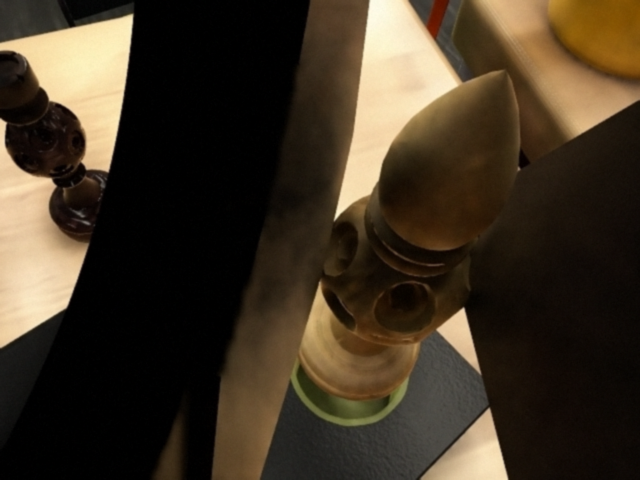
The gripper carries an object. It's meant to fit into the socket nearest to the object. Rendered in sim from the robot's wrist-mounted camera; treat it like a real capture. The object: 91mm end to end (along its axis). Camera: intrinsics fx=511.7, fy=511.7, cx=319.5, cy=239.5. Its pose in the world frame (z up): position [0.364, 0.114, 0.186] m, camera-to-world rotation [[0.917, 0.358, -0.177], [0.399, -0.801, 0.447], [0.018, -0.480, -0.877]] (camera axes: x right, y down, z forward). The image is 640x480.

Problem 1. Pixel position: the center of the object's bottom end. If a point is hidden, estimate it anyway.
(354, 338)
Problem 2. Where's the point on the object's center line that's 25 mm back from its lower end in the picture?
(372, 307)
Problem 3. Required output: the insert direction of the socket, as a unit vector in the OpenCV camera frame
[-0.02, 0.48, 0.88]
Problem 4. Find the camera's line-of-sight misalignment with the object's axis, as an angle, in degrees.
17°
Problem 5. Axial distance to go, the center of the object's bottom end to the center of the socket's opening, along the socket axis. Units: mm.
27 mm
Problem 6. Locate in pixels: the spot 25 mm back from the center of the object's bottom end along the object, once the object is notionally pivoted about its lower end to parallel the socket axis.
(364, 300)
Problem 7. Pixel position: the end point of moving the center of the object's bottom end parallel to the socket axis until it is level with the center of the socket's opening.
(347, 367)
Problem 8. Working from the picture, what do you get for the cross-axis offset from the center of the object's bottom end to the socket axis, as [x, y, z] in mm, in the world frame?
[-0.2, 1.6, 0.0]
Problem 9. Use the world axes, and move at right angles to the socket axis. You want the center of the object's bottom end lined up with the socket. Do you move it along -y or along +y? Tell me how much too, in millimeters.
+y, 2 mm
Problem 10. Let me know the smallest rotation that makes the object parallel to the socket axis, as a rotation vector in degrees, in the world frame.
[-1, -5, 0]
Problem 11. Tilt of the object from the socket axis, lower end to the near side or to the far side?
far side
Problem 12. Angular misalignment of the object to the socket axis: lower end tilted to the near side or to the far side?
far side
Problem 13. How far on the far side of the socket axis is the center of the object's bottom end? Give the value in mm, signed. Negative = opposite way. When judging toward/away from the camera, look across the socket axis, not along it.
-2
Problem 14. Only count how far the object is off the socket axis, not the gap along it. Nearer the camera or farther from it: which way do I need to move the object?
Farther from it.
